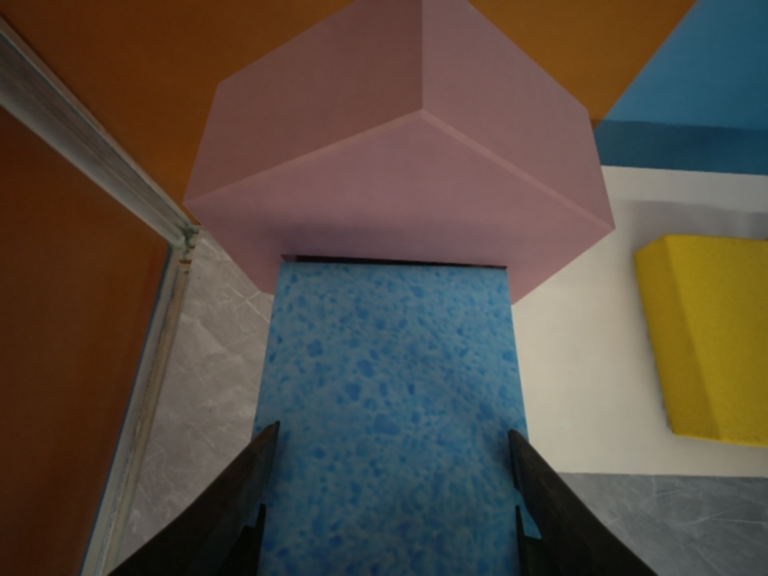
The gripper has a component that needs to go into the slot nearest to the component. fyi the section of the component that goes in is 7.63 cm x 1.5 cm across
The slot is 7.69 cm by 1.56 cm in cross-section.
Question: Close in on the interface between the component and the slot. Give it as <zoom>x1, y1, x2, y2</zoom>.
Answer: <zoom>150, 126, 600, 576</zoom>
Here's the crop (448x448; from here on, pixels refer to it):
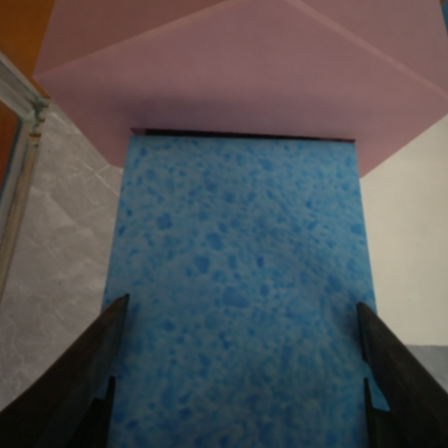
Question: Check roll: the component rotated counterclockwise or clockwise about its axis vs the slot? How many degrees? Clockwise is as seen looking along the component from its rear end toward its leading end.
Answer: counterclockwise, 3.7°
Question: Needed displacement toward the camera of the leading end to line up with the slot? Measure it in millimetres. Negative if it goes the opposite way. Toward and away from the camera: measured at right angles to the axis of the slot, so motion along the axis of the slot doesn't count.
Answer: 0.0
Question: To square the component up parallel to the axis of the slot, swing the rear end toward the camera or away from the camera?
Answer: away
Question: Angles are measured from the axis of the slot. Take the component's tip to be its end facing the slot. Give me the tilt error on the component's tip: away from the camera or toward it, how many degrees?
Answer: Away from the camera, 3.7°
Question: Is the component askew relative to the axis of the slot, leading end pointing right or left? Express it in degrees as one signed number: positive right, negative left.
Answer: -0.3
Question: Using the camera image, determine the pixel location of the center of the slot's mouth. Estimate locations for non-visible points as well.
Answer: (242, 142)
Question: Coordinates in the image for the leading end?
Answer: (240, 145)
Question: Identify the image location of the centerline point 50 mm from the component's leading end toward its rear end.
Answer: (236, 298)
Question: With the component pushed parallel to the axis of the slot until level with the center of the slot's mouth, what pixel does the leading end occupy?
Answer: (240, 142)
